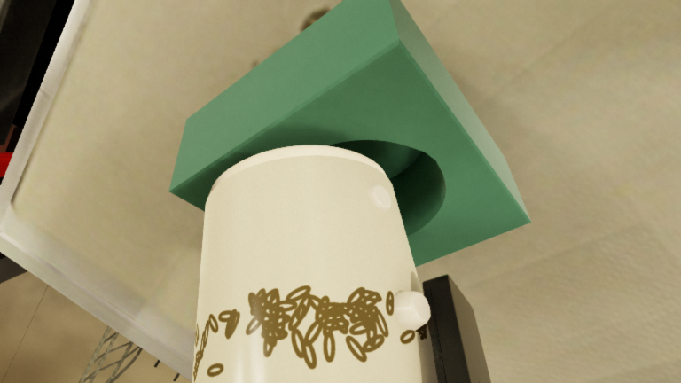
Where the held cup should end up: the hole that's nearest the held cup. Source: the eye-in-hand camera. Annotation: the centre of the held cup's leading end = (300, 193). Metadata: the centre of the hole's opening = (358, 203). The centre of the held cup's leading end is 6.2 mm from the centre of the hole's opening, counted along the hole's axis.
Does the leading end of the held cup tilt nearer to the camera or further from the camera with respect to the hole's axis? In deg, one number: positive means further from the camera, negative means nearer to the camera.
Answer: -10
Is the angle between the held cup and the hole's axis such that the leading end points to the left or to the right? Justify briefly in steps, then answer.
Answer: Leading end at (300, 193)
50 mm back along its center line: (316, 346)
If it were straight, that would be at (301, 339)
The difference has a component of 12.9 px to the right
At about 3.66 px/mm, that's 12.9 / 3.66 = 3.5 mm
Its rear end leans asin(3.5 / 50) = 4° that way, so its leading end points to the left
=> left
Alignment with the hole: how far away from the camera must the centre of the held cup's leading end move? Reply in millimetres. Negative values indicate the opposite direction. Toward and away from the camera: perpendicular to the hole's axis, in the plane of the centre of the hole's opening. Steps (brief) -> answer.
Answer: Leading end at (300, 193), hole at (358, 203)
Gap along the axis ≈ 6.2 mm
Pushed straight in, it lands at (300, 179)
Its miss has a component of 26.9 px nearer to the camera
Scale that way ≈ 1.74 px/mm
Offset = 26.9 / 1.74 = 15.5 mm
=> +15.5
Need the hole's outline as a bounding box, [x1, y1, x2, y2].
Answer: [269, 139, 446, 249]
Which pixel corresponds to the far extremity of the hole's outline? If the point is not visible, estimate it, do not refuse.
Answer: (357, 249)
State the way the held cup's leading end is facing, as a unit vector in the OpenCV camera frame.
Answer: [-0.13, -0.86, 0.49]
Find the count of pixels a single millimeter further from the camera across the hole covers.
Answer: 1.6
